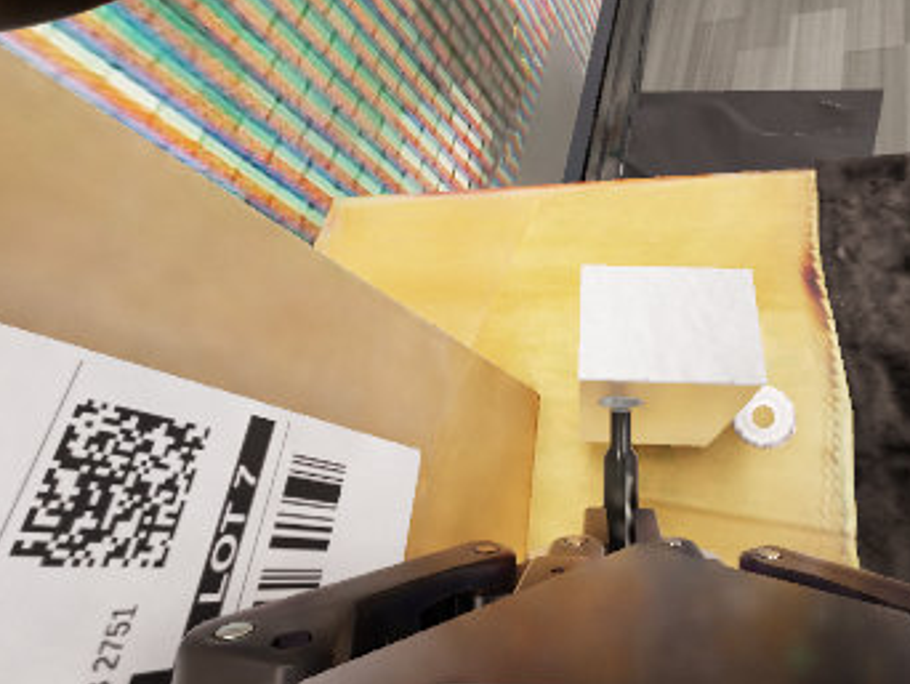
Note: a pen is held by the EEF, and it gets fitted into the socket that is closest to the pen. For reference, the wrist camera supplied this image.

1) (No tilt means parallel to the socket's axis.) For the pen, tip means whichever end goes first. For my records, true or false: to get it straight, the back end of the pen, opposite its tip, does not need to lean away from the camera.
True
